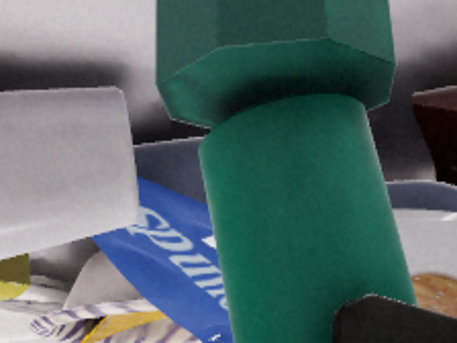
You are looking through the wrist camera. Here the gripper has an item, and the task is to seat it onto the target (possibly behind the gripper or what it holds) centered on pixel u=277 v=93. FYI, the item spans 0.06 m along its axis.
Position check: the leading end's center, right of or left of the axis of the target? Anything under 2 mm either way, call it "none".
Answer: none

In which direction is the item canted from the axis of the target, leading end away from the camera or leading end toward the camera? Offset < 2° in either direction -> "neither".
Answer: neither

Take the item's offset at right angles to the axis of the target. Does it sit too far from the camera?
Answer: Yes.

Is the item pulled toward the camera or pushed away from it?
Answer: pushed
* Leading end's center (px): x=280, y=129
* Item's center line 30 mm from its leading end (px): x=327, y=298
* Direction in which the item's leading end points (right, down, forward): [-0.23, -0.91, 0.34]
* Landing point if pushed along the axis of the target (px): x=279, y=111
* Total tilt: 11°
